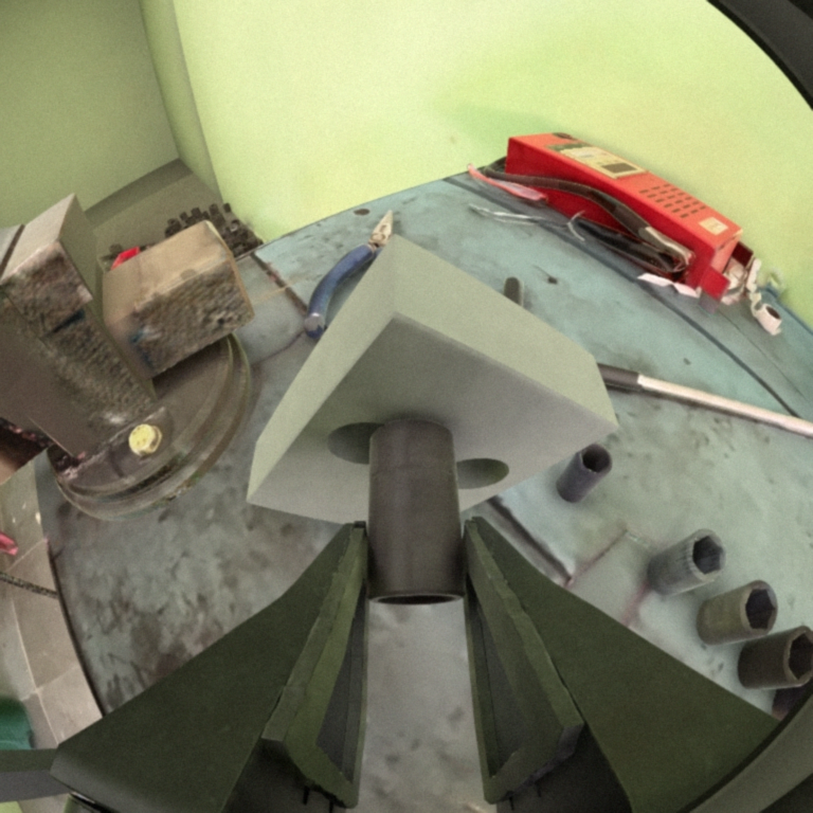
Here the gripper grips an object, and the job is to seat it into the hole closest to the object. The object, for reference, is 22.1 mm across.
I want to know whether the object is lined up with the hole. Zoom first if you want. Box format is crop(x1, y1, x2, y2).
crop(220, 380, 570, 730)
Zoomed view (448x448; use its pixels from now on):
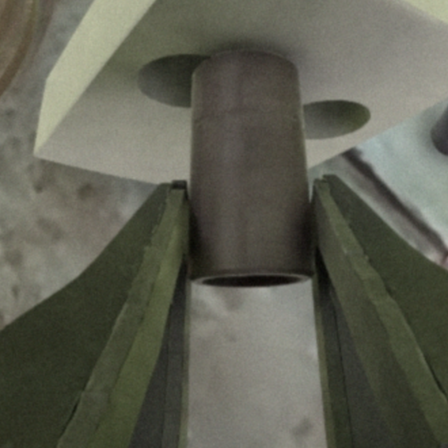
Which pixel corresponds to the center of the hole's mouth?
[190, 83]
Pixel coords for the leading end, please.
[245, 75]
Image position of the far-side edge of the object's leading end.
[243, 99]
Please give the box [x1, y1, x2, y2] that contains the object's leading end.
[192, 45, 299, 99]
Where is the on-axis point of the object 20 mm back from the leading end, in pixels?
[248, 165]
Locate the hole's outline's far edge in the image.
[192, 108]
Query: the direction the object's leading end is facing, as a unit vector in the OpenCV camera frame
[-0.02, -0.82, 0.58]
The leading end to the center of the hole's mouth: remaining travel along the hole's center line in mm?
1.2 mm
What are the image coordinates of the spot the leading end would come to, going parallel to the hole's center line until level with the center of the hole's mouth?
[245, 70]
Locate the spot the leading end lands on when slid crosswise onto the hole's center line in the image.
[190, 88]
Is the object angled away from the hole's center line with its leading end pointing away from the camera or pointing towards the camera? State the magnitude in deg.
0°
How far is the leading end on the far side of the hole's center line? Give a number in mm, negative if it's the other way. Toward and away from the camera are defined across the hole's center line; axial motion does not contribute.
-5.9
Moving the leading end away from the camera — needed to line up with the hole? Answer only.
Yes
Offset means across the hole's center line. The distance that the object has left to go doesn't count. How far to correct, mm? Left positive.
11.8 mm
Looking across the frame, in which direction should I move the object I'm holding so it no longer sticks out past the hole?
To the left.
